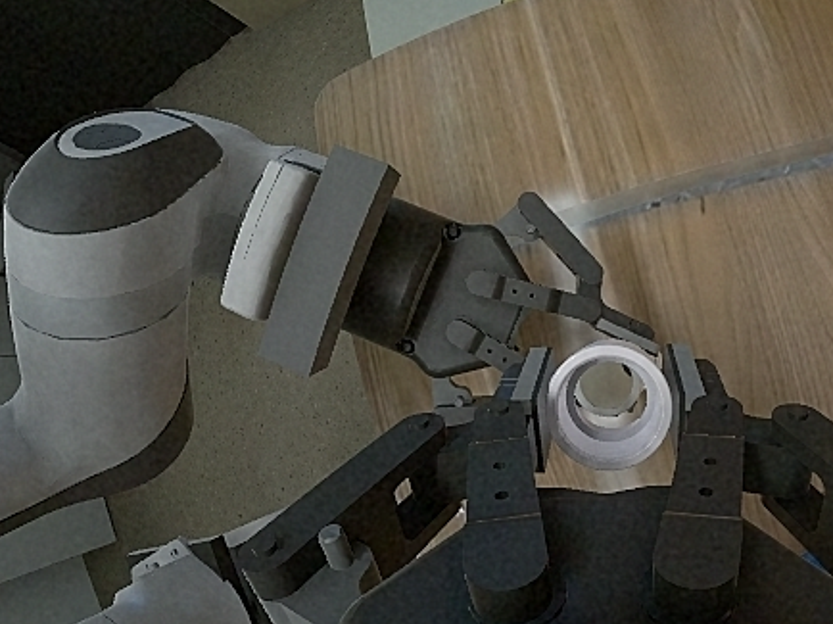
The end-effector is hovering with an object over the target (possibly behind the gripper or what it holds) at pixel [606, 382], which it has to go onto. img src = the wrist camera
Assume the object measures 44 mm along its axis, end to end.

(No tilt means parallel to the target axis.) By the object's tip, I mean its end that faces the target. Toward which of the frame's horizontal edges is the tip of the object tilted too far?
Toward the top edge

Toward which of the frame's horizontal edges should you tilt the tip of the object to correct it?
Toward the bottom edge

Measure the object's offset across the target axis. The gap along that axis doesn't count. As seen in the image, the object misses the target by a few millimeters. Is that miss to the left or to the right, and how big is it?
To the right, 5 mm

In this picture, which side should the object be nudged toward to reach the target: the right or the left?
It should be nudged toward the left.

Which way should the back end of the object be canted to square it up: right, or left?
It should be canted left.
